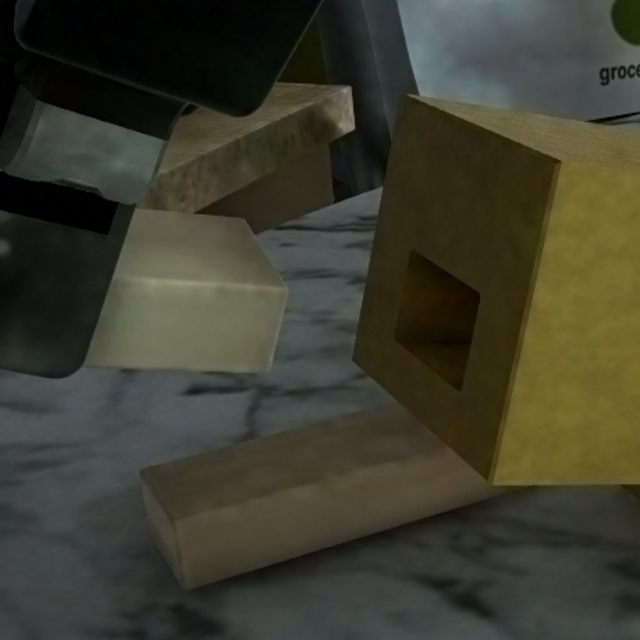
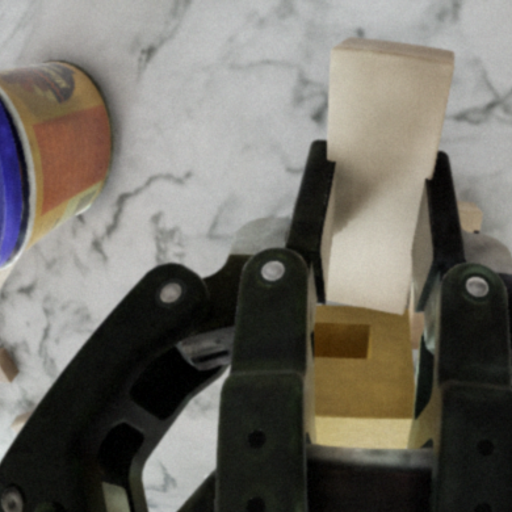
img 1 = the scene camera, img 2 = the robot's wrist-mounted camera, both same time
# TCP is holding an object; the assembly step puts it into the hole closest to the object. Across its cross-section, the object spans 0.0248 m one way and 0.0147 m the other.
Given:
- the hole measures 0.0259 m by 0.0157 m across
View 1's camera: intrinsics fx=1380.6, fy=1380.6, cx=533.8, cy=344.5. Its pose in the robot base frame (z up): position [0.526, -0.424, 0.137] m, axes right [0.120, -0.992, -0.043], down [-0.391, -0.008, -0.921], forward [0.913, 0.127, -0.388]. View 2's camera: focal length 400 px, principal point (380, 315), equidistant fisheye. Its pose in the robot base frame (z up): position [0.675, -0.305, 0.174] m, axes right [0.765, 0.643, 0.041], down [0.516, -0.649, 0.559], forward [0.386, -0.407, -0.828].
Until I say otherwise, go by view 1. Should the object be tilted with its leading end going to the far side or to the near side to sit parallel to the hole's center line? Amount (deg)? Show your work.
Leading end at (257, 293)
20 mm back along its center line: (126, 285)
If it were straight, that would be at (127, 284)
The difference has a component of 0.3 px to the far side
At about 1.8 px/mm, that's 0.3 / 1.8 = 0.2 mm
Its tail end leans asin(0.2 / 20) = 1° that way, so its leading end points to the near side
So: 1° to the far side

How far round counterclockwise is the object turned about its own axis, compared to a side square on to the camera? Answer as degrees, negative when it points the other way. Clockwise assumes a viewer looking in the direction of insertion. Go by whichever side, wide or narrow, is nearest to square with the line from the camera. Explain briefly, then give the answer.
Across its leading end, its midline runs from (248, 335) to (267, 250)
Square to the camera, that would run from (255, 341) to (260, 246)
So it's rolled about 27° clockwise
So: -27

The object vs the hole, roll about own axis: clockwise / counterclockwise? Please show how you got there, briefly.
Across its leading end, its midline runs from (248, 335) to (267, 250)
Matched to the hole, that would run from (251, 338) to (264, 247)
So it's rolled about 11° clockwise
So: Clockwise

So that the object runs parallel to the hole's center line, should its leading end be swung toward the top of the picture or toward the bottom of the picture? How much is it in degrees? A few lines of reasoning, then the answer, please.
Leading end at (257, 293)
20 mm back along its center line: (126, 285)
If it were straight, that would be at (127, 284)
The difference has a component of 1.0 px toward the bottom of the picture
At about 6.82 px/mm, that's 1.0 / 6.82 = 0.1 mm
Its tail end leans asin(0.1 / 20) = 0° that way
So: 0°

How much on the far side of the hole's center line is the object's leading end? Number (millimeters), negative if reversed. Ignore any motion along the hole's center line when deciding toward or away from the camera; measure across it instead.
10.3

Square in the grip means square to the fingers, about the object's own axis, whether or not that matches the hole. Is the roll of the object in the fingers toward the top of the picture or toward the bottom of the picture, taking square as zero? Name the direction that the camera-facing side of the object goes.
Down

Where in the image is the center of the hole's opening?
(434, 317)

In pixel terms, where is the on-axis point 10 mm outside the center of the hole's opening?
(376, 314)

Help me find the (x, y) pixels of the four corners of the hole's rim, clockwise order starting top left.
(410, 248), (481, 293), (461, 393), (393, 339)

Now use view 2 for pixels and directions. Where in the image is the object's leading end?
(368, 292)

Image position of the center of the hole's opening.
(335, 339)

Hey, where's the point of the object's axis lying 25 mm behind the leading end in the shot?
(375, 230)

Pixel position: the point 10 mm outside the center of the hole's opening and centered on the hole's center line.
(335, 323)

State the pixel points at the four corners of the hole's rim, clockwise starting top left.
(303, 321), (370, 324), (371, 359), (298, 356)

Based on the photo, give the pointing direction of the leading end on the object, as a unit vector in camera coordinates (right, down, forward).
[-0.10, 0.64, 0.76]

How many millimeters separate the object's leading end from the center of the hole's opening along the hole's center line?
25.5 mm

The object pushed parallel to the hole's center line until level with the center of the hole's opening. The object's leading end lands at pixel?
(364, 339)

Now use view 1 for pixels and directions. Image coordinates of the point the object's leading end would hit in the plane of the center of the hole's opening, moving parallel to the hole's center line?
(407, 304)
